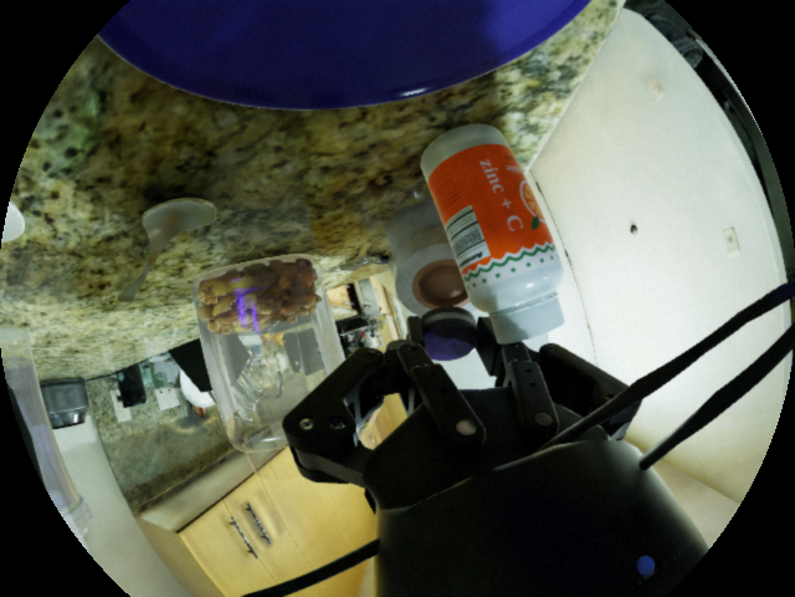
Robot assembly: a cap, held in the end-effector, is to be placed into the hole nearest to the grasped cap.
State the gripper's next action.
Move the cap 0.0035 m right and 0.0059 m toward the camera. Then slide it straight in.
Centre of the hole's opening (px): [446, 287]
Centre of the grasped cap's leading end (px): [446, 326]
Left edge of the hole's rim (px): [418, 290]
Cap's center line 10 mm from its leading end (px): [447, 339]
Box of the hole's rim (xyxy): [418, 264, 473, 306]
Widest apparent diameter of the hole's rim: 56 px
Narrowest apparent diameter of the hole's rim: 42 px
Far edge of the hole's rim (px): [448, 306]
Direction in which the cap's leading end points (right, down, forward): [0.02, -0.70, 0.71]
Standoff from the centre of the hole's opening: 0.0317 m
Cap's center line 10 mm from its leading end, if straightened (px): [447, 338]
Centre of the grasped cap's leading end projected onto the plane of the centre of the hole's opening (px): [442, 293]
